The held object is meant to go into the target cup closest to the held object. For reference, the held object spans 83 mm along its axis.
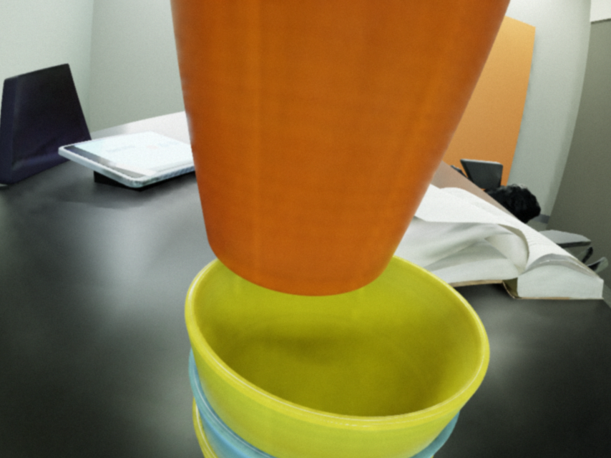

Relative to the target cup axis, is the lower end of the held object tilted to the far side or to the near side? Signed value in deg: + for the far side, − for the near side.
11
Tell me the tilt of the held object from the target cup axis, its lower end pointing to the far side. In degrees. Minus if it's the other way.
11
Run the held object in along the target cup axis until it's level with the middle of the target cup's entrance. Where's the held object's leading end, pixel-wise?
(297, 254)
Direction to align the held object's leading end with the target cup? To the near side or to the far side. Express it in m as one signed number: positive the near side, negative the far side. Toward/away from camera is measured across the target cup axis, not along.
0.0233
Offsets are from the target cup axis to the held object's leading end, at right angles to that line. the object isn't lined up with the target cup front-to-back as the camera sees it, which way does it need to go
forward, toward the camera
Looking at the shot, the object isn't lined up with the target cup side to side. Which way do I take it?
Right
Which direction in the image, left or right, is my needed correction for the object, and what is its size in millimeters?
Right, 14.9 mm
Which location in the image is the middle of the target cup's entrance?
(344, 302)
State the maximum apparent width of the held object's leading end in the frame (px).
182
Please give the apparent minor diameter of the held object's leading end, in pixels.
103
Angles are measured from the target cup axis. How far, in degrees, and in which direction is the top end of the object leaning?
2° to the right
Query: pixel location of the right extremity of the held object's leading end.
(388, 254)
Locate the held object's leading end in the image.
(299, 236)
